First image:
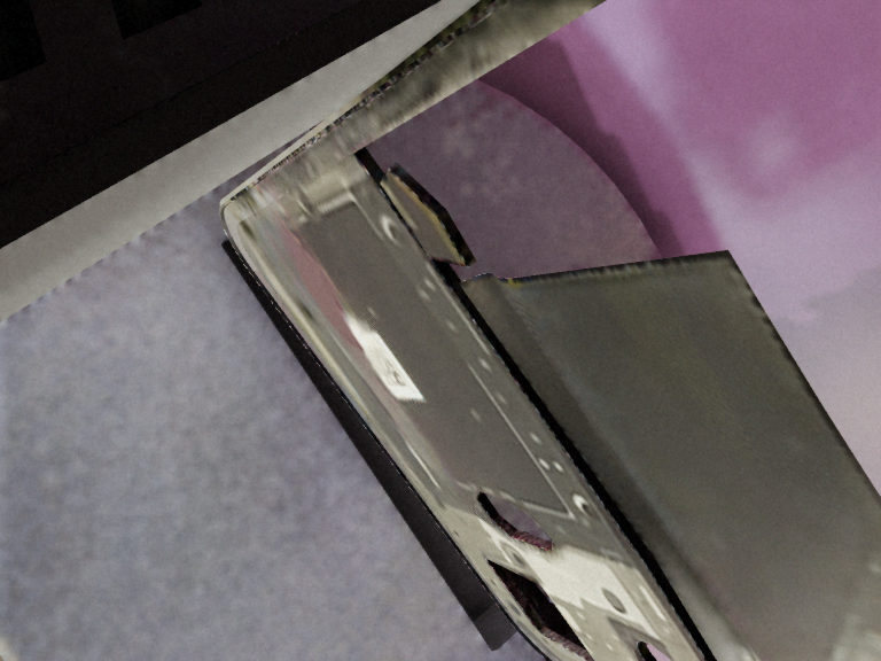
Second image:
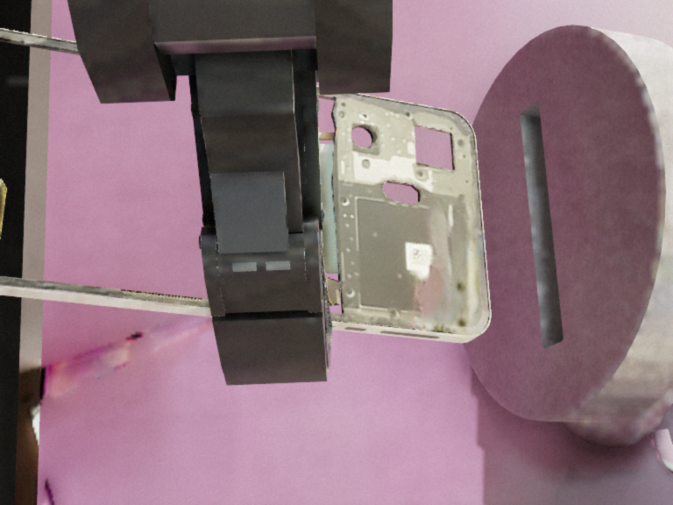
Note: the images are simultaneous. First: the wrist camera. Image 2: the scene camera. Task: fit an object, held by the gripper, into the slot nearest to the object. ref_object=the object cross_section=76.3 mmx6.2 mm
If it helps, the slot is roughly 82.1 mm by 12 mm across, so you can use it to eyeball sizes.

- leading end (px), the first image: (399, 437)
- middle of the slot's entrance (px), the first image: (391, 435)
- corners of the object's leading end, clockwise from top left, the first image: (224, 240), (264, 212), (550, 607), (520, 638)
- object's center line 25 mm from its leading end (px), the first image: (486, 456)
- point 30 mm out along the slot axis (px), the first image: (470, 446)
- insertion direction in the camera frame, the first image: [-0.40, 0.06, 0.91]
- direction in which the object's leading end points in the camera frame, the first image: [-0.42, 0.02, 0.91]
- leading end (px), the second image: (479, 226)
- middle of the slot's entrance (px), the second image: (540, 222)
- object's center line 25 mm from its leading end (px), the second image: (407, 216)
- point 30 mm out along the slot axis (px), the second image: (459, 213)
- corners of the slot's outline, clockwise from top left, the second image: (519, 113), (538, 99), (563, 340), (543, 349)
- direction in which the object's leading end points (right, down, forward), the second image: [0.92, 0.12, 0.38]
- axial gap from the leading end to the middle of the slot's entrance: 27.3 mm
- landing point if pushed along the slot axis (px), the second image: (553, 233)
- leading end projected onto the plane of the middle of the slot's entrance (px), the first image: (338, 429)

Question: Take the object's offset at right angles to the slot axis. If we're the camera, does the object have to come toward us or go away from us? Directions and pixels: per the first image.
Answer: away from us

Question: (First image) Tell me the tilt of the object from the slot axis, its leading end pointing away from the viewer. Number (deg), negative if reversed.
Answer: -1

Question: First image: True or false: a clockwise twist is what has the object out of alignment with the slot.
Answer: False

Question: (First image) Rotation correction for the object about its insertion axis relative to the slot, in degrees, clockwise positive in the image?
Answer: +4
